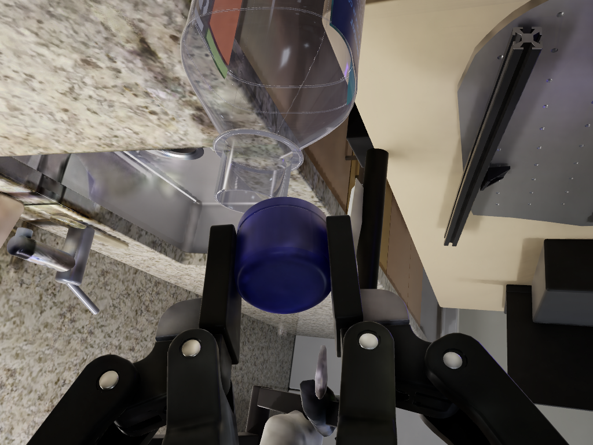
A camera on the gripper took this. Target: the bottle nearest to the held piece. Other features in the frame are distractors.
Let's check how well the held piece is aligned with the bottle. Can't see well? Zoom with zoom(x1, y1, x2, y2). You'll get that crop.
zoom(170, 130, 400, 360)
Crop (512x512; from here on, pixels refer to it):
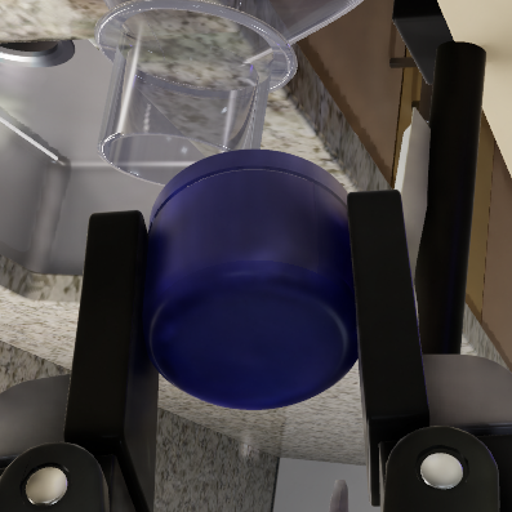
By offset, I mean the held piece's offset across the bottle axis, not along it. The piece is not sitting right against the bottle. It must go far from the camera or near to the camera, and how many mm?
Far from the camera, by 7.5 mm.
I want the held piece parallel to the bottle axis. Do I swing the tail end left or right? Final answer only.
left
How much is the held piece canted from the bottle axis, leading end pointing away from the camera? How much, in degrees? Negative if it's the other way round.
31
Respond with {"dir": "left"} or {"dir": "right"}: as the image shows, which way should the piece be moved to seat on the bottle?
{"dir": "left"}
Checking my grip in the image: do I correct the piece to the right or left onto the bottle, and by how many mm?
Left, 13.2 mm
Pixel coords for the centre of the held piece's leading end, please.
(253, 229)
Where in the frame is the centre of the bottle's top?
(176, 162)
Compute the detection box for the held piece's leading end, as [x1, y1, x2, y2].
[149, 147, 358, 302]
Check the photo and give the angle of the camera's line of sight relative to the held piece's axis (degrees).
42
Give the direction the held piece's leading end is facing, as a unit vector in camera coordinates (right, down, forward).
[-0.02, -0.66, 0.75]
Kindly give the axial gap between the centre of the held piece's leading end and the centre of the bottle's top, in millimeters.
11.1
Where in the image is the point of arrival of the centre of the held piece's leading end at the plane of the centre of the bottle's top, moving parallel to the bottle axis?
(264, 159)
